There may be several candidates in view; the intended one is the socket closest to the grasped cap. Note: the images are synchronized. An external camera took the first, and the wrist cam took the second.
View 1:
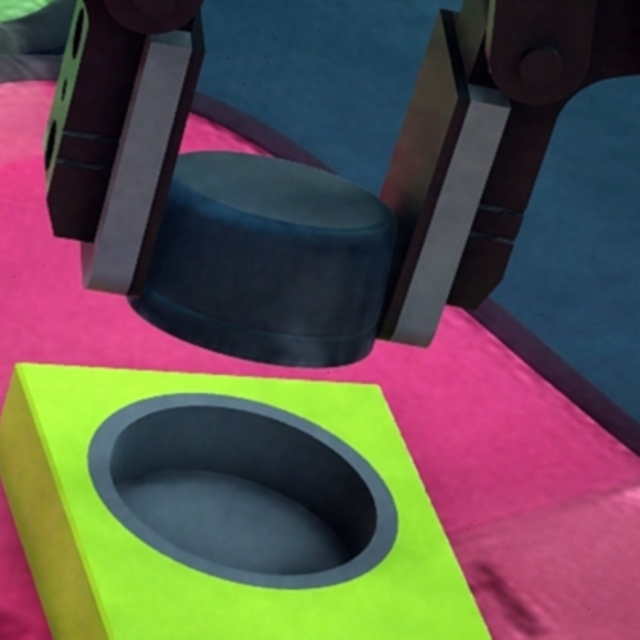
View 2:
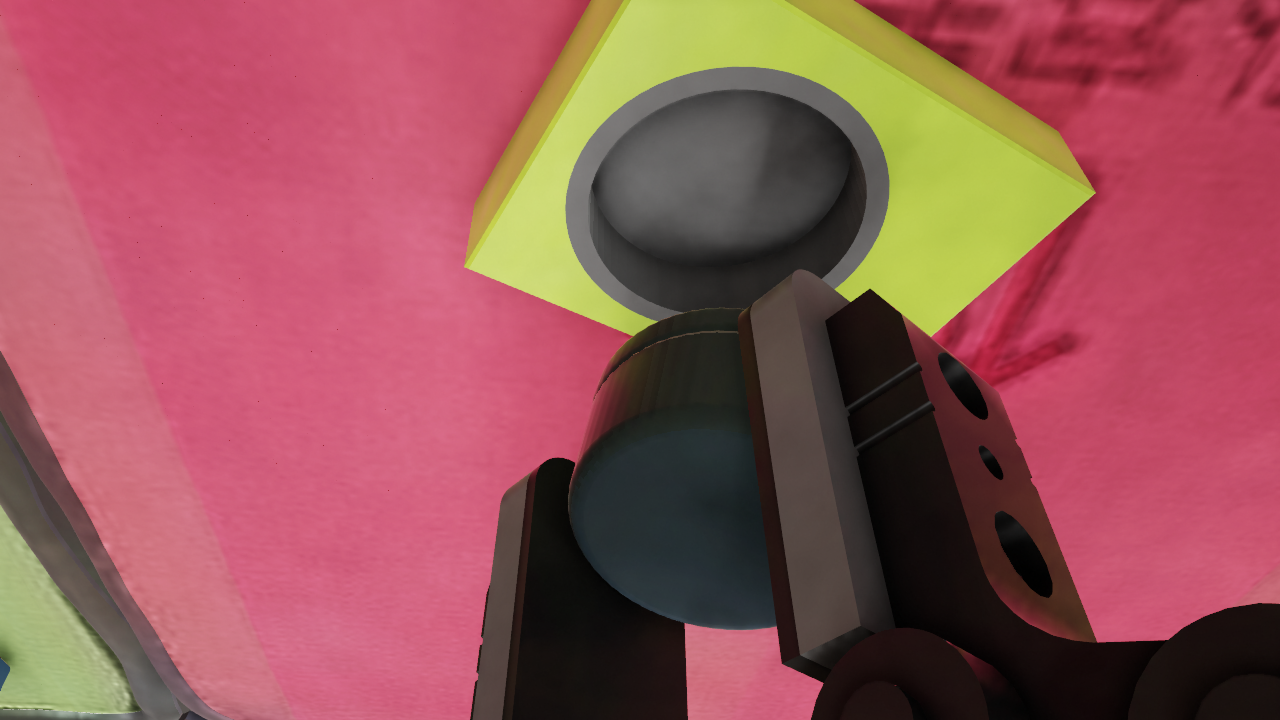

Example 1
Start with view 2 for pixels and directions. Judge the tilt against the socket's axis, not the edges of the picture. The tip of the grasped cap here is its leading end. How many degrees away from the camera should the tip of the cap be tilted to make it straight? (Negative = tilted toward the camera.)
-12°
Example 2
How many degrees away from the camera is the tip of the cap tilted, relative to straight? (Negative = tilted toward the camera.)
12°
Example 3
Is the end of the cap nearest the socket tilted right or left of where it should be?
right
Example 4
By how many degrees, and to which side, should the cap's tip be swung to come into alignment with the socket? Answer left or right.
9 degrees, left
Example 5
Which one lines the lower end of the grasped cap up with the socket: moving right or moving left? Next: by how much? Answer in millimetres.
right, 2.6 mm
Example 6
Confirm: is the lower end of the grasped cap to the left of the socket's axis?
yes
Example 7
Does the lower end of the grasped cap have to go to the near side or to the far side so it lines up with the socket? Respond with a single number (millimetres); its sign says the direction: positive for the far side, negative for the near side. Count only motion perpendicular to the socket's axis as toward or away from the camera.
-7.7
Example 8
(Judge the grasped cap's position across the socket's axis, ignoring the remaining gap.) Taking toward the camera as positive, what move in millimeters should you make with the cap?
7.7 mm
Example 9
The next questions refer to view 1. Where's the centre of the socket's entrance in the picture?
(243, 488)
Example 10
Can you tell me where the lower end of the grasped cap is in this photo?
(248, 322)
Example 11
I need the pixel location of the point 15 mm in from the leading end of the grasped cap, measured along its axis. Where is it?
(274, 209)
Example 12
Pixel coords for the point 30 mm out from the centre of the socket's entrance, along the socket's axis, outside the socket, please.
(302, 299)
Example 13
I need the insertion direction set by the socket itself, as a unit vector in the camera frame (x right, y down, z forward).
[-0.25, 0.81, 0.53]
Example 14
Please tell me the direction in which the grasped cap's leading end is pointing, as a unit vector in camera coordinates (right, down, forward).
[-0.22, 0.93, 0.30]
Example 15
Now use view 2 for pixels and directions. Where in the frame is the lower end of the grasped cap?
(732, 423)
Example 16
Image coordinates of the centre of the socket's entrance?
(726, 214)
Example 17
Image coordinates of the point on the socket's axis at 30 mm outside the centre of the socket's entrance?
(751, 388)
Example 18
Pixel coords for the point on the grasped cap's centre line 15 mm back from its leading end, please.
(718, 518)
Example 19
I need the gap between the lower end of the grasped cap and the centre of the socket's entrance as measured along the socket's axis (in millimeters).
28.1 mm
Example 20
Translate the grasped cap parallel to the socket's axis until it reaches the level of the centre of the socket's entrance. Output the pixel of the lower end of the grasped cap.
(713, 263)
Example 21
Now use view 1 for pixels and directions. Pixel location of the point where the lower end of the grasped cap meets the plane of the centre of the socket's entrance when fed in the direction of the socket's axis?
(194, 500)
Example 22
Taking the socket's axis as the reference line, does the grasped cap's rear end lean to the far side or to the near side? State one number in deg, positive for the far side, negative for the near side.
14
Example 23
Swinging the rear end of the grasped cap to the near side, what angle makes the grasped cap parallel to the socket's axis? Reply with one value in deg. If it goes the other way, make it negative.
14
